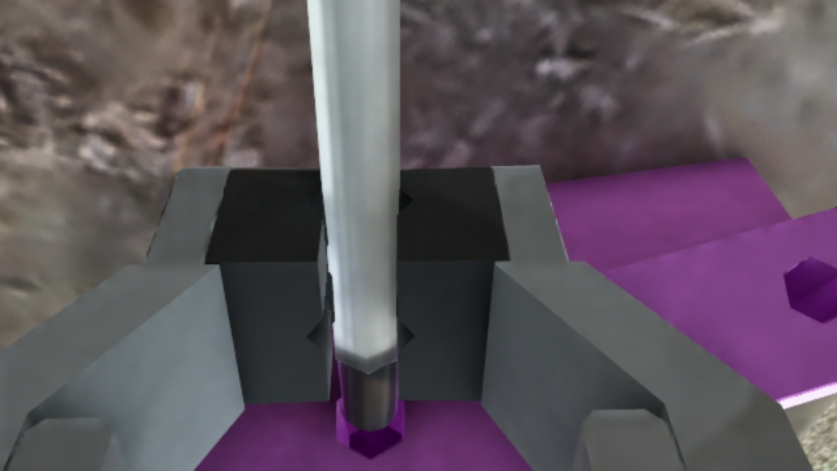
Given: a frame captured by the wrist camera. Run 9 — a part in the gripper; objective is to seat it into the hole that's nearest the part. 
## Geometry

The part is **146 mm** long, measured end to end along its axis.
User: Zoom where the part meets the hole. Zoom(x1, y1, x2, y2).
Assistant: zoom(210, 131, 550, 471)
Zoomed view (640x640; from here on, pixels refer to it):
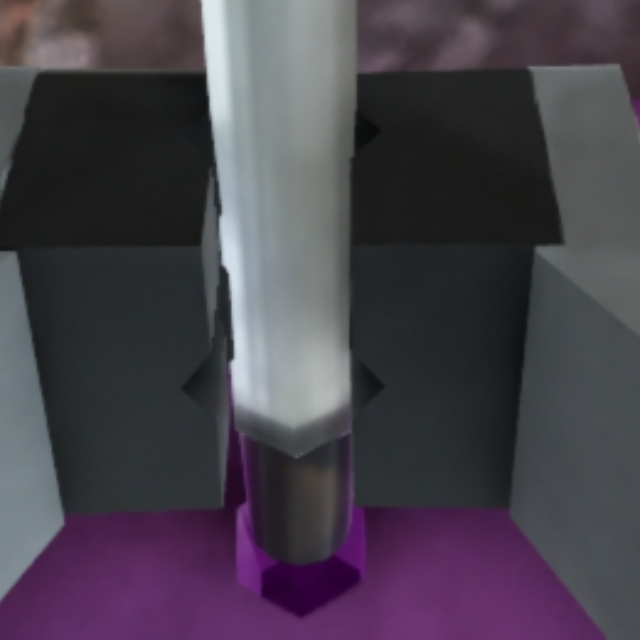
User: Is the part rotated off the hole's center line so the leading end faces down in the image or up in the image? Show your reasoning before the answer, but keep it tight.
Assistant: Leading end at (301, 532)
30 mm back along its center line: (288, 194)
If it were straight, that would be at (283, 427)
The difference has a component of 252.1 px up in the image
At about 18.53 px/mm, that's 252.1 / 18.53 = 13.6 mm
Its rear end leans asin(13.6 / 30) = 27° that way, so its leading end points down in the image
=> Down
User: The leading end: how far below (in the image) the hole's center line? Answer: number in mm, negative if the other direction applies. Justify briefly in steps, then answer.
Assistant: Leading end at (301, 532), hole at (300, 542)
Gap along the axis ≈ 3.6 mm
Pushed straight in, it lands at (302, 540)
Its miss has a component of 2.0 px up in the image
Scale that way ≈ 14.59 px/mm
Offset = 2.0 / 14.59 = 0.1 mm
=> -0.1
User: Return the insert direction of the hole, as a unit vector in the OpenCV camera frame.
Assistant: [-0.03, 0.38, 0.93]
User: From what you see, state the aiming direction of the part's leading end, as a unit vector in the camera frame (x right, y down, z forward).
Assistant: [-0.02, 0.76, 0.66]
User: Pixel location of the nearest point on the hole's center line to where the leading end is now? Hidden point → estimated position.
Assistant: (299, 534)
